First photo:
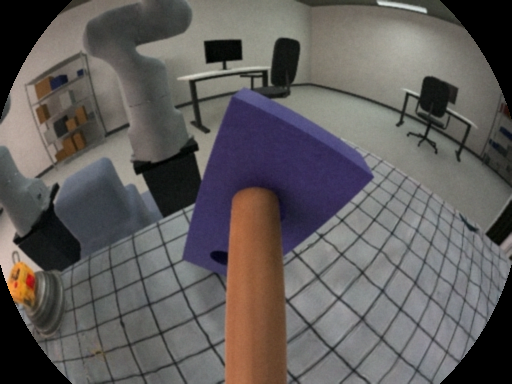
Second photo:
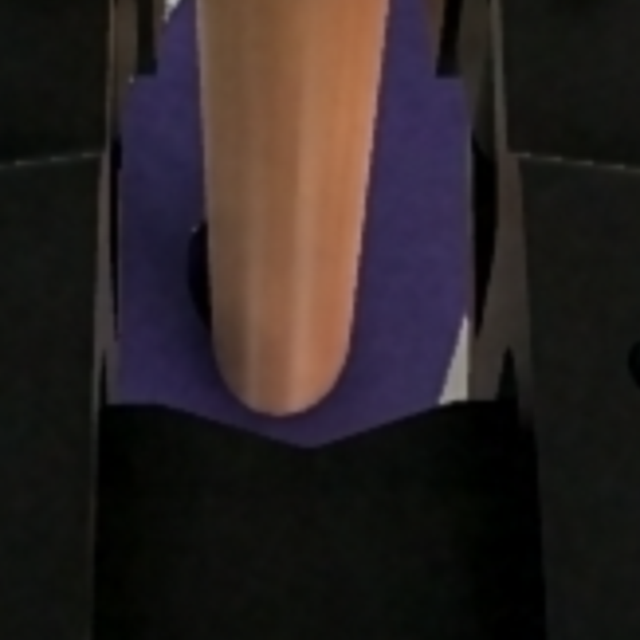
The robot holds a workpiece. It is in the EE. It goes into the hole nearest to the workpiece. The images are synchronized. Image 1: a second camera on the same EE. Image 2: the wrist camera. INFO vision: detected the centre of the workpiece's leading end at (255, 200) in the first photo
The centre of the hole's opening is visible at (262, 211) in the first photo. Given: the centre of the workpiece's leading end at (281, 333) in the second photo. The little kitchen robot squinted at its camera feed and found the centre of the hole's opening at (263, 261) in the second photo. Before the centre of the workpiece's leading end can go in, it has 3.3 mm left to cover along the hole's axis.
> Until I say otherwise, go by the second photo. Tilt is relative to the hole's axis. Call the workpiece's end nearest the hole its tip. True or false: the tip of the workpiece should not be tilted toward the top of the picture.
False

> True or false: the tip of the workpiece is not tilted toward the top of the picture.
True

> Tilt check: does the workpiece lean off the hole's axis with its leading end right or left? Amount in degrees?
9° right

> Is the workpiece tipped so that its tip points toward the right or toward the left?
Its tip points toward the right.

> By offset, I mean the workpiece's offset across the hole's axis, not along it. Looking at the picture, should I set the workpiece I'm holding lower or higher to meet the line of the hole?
higher

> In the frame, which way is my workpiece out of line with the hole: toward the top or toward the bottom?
bottom

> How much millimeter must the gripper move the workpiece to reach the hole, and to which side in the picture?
3.4 mm to the left
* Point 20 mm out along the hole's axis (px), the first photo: (257, 239)
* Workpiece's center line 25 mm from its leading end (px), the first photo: (255, 245)
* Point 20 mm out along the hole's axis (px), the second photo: (280, 237)
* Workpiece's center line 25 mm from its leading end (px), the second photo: (283, 271)
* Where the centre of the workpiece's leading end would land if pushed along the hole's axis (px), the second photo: (278, 336)
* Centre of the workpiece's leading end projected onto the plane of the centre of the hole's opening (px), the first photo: (256, 196)

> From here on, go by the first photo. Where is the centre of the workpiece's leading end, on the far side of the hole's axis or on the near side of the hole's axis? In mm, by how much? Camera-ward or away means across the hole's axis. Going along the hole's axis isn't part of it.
10.7 mm to the near side

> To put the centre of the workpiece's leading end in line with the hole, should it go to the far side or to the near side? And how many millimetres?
10.7 mm to the far side
